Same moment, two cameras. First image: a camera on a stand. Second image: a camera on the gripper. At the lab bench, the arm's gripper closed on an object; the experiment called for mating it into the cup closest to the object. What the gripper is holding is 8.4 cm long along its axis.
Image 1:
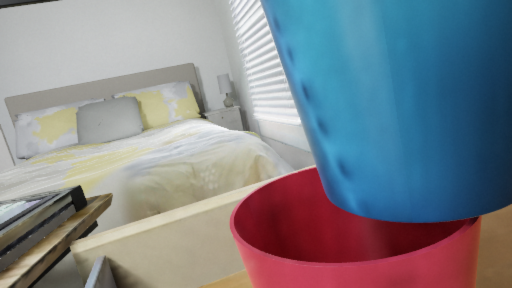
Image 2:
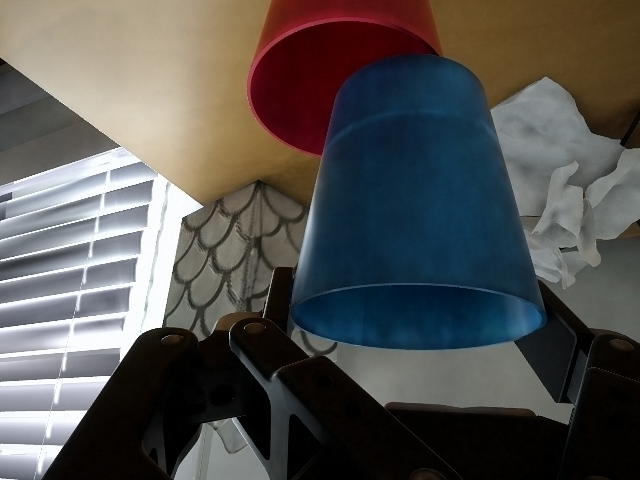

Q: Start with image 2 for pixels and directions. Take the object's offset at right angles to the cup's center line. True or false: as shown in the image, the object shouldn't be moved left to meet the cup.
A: False
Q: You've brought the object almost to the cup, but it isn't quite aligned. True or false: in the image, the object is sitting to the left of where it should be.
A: False
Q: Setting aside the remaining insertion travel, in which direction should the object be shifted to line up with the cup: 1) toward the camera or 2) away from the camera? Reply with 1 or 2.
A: 1
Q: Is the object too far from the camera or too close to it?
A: Too far from the camera, by 3.2 mm.
